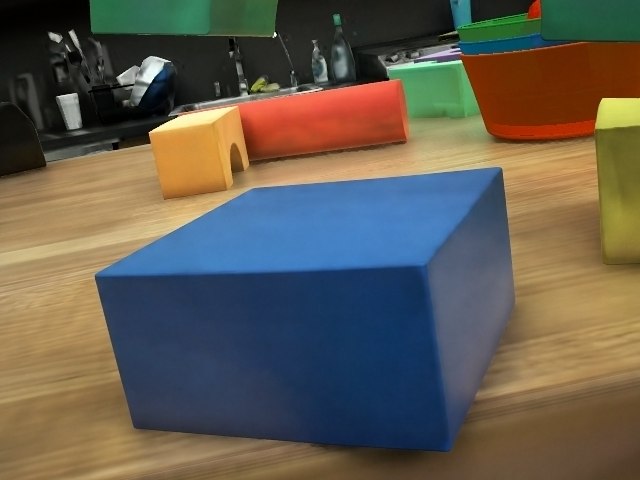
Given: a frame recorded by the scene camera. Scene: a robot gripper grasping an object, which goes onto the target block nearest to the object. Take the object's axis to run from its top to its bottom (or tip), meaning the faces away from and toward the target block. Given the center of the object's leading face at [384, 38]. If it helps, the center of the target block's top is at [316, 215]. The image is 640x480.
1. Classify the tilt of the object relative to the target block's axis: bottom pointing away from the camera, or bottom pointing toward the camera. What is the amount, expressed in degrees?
1° toward

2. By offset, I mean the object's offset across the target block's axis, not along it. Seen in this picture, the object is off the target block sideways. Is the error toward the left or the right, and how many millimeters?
Toward the right, 22.7 mm

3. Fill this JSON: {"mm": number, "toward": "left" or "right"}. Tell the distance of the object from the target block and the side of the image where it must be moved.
{"mm": 22.7, "toward": "left"}

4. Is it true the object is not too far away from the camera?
No

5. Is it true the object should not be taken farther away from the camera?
Yes

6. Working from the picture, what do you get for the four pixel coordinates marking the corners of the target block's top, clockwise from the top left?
[87, 275], [252, 186], [506, 166], [428, 266]

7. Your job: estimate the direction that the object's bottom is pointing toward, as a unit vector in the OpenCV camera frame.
[-0.02, 0.97, 0.25]

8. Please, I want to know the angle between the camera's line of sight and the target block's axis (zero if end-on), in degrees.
76

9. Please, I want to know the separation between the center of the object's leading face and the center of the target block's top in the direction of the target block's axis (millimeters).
36.7

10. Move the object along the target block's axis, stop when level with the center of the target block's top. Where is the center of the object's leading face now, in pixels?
[404, 181]

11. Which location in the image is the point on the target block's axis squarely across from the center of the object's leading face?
[288, 58]
